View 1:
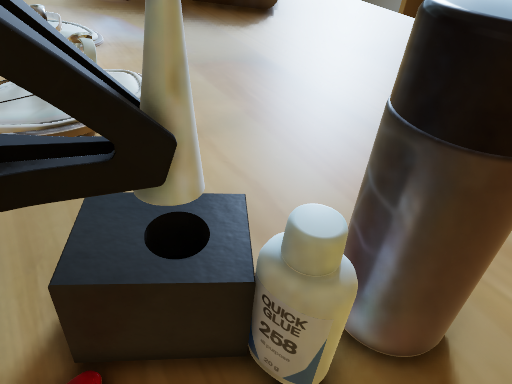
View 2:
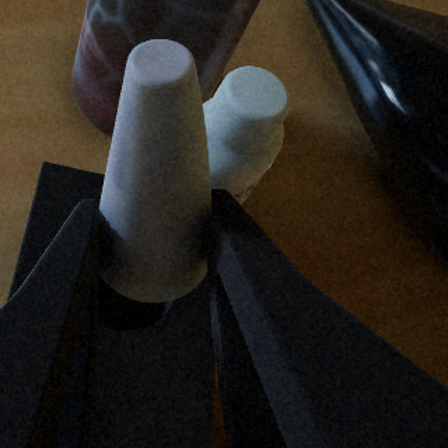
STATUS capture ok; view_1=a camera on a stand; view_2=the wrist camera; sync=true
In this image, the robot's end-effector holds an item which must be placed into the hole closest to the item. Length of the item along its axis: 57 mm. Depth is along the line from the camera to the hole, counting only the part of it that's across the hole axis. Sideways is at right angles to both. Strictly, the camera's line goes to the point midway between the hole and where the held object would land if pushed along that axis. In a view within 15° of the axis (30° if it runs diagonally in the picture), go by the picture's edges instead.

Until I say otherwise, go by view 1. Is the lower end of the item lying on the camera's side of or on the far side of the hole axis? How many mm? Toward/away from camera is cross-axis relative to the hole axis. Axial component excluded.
Camera's side, 2 mm
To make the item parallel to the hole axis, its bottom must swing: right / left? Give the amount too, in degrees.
Right, 1 degree
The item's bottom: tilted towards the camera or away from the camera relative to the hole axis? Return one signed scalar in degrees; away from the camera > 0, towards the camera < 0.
-12
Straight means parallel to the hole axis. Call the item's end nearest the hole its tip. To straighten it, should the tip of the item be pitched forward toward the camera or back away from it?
The tip should be pitched back away from the camera.
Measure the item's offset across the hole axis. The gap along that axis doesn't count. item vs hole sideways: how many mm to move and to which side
2 mm, right
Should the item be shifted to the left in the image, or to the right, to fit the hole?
It should be shifted to the right.
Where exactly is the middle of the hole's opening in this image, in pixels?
(177, 233)
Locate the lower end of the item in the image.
(169, 190)
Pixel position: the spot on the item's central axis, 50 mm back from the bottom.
(163, 17)
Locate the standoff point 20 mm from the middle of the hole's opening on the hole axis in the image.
(175, 188)
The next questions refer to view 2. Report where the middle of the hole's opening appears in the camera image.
(123, 278)
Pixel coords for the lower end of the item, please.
(151, 249)
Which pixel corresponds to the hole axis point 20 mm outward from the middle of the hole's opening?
(143, 241)
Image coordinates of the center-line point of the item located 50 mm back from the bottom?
(159, 91)
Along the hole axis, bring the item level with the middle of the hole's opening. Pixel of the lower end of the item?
(130, 287)
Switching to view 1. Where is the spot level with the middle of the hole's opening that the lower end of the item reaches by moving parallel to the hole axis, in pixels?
(172, 237)
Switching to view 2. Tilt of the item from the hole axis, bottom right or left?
Right
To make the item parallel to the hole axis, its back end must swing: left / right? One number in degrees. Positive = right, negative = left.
11
